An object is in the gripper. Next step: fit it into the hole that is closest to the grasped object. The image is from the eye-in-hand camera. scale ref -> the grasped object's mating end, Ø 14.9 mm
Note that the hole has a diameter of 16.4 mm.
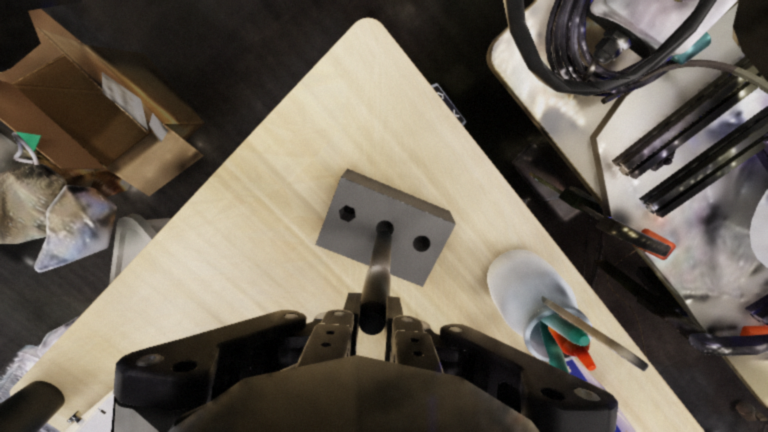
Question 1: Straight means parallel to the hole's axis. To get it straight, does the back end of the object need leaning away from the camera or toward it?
Away from the camera

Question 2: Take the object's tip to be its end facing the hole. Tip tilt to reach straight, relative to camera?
4° toward the camera.

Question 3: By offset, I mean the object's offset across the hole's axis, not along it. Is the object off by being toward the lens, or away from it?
Away from the lens, 7 mm.

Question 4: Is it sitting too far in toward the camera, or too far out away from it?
Too far out away from it

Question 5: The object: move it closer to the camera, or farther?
Closer
